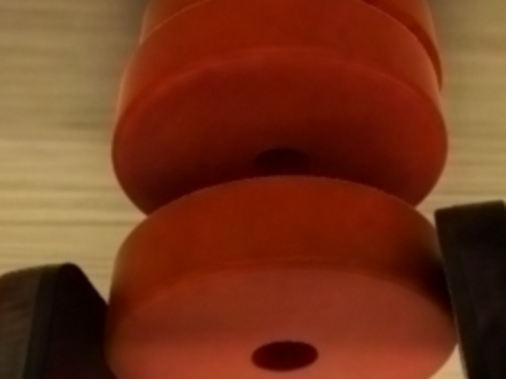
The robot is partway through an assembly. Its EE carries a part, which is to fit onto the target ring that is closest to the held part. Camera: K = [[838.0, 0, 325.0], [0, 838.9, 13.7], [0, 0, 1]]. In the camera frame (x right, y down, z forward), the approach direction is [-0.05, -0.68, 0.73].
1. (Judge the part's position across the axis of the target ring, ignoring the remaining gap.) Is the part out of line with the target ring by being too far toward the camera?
No
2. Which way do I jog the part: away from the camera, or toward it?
toward
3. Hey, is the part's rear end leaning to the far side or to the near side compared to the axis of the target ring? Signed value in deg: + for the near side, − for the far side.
0
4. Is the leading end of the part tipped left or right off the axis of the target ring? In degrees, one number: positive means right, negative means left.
-1
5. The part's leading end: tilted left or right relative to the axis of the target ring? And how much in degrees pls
left, 1 degree
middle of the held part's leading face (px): x=281, y=269
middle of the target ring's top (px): x=282, y=168
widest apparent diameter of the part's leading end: 332 px
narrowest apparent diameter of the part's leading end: 172 px
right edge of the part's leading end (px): x=444, y=262
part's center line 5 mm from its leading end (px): x=282, y=312
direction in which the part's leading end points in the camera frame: [-0.06, -0.69, 0.72]
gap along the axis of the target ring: 6.8 mm
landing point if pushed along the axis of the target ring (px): x=280, y=216
